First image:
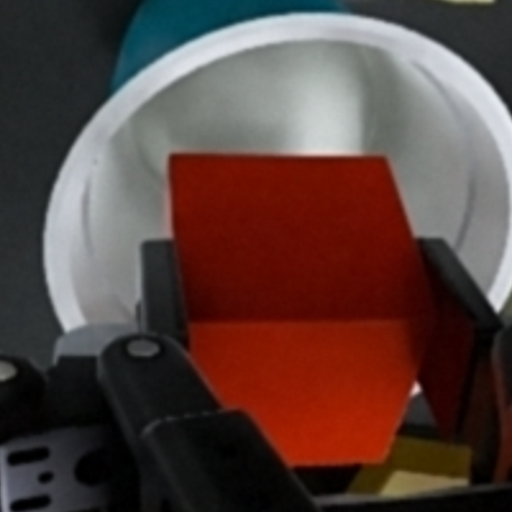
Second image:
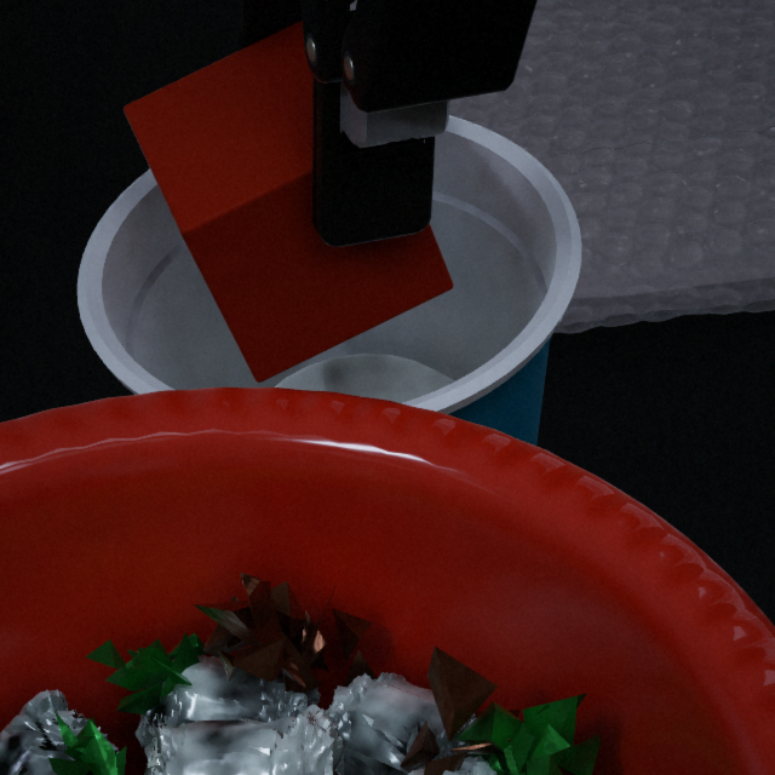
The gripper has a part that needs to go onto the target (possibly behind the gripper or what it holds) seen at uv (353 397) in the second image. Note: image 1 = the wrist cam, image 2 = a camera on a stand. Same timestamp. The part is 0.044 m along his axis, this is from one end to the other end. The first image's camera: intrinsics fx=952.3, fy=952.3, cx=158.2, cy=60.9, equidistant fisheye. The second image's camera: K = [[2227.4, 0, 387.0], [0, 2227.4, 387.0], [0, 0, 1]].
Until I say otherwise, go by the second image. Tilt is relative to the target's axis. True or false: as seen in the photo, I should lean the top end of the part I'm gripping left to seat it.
False
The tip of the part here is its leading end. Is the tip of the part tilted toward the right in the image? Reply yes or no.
yes
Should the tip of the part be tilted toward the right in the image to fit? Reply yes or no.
no
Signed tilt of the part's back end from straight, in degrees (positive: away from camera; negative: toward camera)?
-2.4°
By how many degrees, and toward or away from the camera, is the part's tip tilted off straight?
2.4 degrees, away from the camera.
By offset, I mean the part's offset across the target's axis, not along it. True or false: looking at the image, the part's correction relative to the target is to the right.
True
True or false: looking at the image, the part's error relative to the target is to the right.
False
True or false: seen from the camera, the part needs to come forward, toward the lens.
True
